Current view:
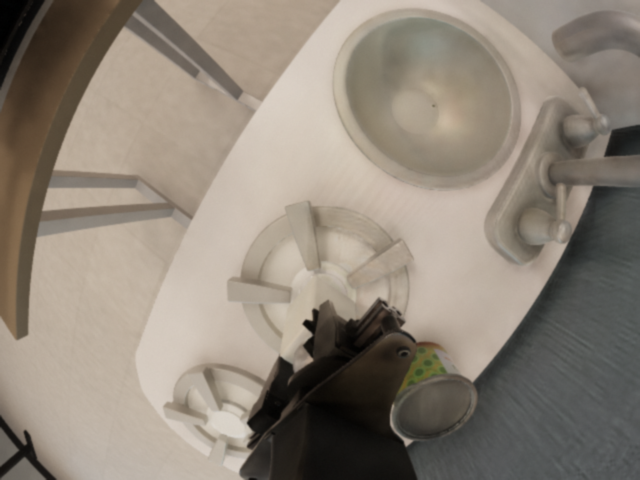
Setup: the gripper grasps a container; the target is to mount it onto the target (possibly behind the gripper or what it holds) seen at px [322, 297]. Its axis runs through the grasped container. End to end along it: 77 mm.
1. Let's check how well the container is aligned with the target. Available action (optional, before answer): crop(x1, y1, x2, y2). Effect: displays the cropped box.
crop(280, 260, 380, 360)
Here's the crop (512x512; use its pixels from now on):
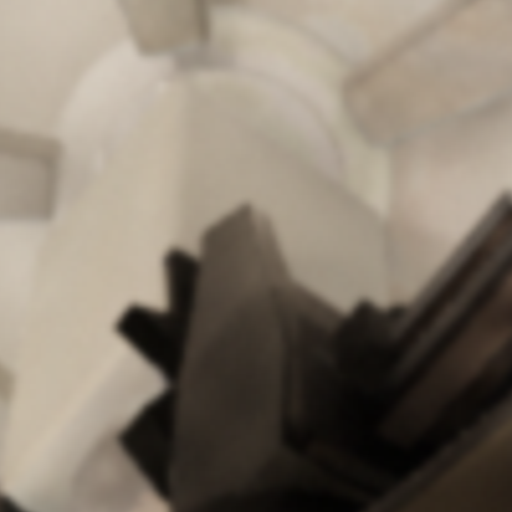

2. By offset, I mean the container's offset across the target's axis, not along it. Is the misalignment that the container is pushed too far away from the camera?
Yes

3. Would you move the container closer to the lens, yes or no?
Yes

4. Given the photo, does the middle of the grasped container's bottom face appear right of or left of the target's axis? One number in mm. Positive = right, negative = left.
0
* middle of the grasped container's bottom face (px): (206, 242)
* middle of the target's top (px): (218, 190)
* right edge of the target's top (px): (343, 212)
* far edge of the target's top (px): (196, 303)
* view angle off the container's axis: 25°
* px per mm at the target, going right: 7.0
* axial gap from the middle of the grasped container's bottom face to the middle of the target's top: 15 mm
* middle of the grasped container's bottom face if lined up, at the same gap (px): (211, 226)
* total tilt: 5°
